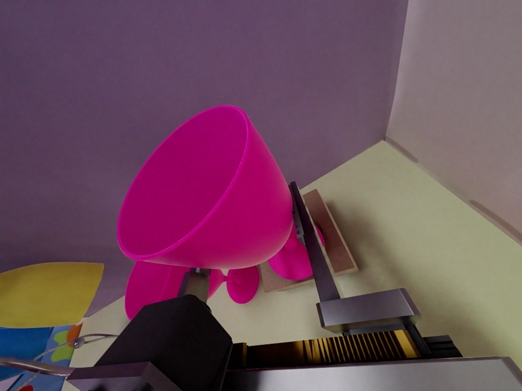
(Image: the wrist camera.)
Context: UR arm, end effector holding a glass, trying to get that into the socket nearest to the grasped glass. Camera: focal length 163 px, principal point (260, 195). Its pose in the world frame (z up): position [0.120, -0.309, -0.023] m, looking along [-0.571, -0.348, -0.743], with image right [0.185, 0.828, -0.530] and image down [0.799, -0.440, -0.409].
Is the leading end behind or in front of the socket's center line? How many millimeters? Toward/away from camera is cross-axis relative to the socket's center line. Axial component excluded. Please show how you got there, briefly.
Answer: Leading end at (292, 246), socket at (293, 238)
Gap along the axis ≈ 11.8 mm
Pushed straight in, it lands at (296, 247)
Its miss has a component of 6.2 px toward the viewer
Scale that way ≈ 0.73 px/mm
Offset = 6.2 / 0.73 = 8.5 mm
=> 8.5 mm in front
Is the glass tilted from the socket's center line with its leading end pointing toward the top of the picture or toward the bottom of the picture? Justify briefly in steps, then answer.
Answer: Leading end at (292, 246)
50 mm back along its center line: (277, 235)
If it were straight, that would be at (273, 237)
The difference has a component of 3.1 px toward the top of the picture
At about 1.0 px/mm, that's 3.1 / 1.0 = 3.1 mm
Its back end leans asin(3.1 / 50) = 4° that way, so its leading end points toward the bottom of the picture
=> down
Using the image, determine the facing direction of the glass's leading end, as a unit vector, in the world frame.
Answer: [0.01, -0.07, -1.00]
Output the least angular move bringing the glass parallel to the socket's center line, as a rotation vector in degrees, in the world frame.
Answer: [4, 1, 0]
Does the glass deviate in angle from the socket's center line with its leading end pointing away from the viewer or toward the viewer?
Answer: away
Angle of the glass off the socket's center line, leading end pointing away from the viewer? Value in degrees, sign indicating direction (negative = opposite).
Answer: +2
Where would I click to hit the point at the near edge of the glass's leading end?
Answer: (322, 261)
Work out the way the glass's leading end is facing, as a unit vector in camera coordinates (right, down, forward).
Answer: [0.47, 0.45, 0.76]
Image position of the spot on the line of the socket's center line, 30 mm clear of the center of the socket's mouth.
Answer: (284, 232)
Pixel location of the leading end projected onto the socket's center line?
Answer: (290, 236)
